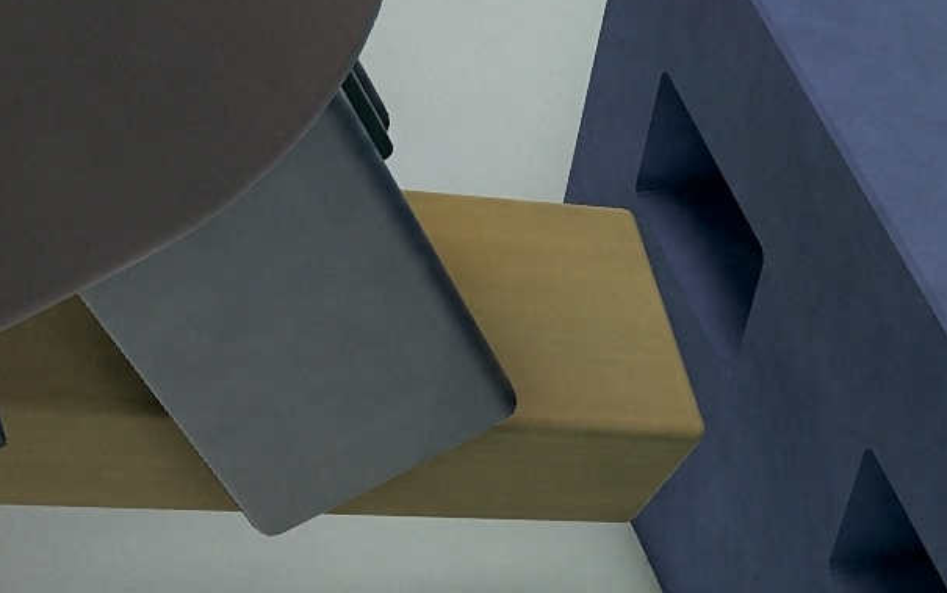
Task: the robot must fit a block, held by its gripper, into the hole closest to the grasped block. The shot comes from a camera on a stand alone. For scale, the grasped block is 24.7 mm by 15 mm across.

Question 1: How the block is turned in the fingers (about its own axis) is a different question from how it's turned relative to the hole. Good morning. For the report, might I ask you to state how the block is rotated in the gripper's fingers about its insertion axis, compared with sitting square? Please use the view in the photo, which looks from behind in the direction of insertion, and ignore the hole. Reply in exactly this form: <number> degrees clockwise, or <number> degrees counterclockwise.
11 degrees clockwise
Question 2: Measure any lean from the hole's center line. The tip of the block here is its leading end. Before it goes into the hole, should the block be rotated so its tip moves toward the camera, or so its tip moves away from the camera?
It should be rotated so its tip moves toward the camera.
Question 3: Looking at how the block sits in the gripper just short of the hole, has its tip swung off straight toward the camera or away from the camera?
Its tip has swung 11° away from the camera.
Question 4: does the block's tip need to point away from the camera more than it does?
no
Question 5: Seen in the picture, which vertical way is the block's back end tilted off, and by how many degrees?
Up, 10°
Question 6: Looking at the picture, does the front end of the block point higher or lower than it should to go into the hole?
lower
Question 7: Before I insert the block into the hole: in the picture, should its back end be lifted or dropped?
Dropped
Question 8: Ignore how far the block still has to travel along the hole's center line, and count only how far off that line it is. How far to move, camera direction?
11 mm away from the camera.
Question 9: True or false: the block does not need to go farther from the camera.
False
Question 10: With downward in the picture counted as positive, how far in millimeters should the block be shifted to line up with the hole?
-12 mm
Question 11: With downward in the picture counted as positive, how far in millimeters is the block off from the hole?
+12 mm
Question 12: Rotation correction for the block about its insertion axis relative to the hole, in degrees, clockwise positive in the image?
-10
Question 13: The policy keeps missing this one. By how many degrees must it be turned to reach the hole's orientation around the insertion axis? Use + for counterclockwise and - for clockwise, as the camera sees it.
10°
